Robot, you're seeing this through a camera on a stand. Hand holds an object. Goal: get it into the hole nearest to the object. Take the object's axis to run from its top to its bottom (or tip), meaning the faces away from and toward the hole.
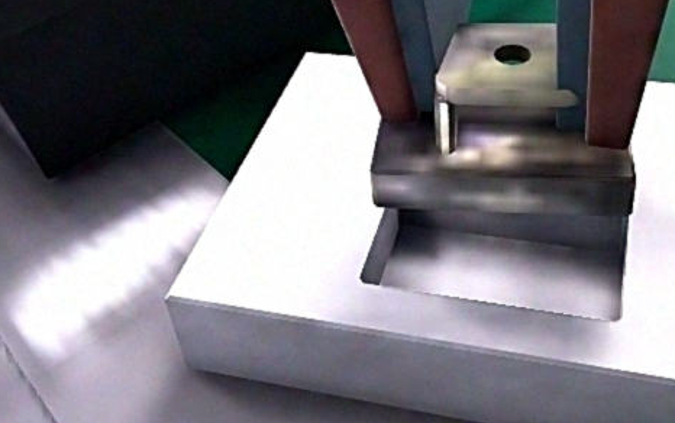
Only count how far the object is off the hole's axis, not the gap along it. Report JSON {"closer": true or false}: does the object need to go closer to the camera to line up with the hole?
{"closer": true}

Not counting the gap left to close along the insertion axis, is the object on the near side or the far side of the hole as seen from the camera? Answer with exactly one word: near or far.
far

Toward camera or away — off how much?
2.1 mm away from the camera.

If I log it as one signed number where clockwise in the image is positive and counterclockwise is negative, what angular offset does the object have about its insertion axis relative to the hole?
-8°
